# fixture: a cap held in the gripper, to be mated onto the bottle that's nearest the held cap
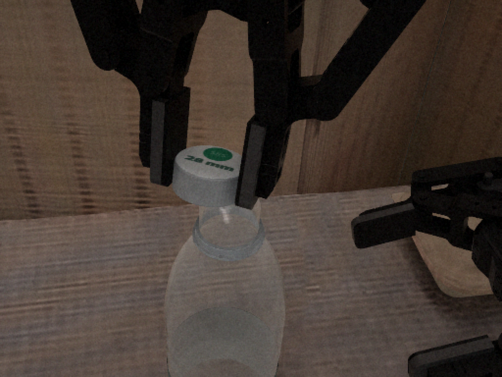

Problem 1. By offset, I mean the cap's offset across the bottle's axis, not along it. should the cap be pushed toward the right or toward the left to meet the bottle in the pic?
toward the right
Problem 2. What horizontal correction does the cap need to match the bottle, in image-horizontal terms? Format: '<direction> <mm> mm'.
right 9 mm
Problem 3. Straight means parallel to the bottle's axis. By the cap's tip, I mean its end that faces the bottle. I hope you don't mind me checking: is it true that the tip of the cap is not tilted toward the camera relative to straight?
No
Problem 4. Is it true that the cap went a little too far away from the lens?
Yes
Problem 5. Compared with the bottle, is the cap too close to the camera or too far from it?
Too far
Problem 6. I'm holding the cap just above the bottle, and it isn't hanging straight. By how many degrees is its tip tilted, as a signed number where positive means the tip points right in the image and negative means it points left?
-5.4°
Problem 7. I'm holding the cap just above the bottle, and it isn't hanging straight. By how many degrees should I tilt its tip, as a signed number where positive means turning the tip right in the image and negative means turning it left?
5.4°
